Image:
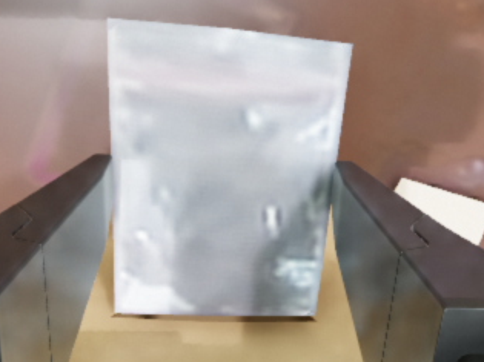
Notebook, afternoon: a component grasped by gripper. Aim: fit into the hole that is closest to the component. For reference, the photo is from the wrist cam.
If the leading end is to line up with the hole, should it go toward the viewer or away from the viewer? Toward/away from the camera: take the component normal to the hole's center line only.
away
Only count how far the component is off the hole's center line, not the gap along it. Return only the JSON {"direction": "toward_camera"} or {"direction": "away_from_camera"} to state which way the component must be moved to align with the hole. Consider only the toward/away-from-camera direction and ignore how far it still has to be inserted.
{"direction": "away_from_camera"}
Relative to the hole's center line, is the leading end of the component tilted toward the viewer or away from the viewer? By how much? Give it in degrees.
0 degrees
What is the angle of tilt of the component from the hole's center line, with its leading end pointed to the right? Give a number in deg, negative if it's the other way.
1
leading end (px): (215, 314)
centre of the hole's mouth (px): (214, 316)
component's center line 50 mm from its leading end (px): (220, 142)
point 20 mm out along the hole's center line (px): (218, 253)
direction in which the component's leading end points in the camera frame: [-0.06, 0.87, 0.49]
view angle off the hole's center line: 45 degrees
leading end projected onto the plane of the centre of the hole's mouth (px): (215, 325)
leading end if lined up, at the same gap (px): (215, 305)
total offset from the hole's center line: 3 mm
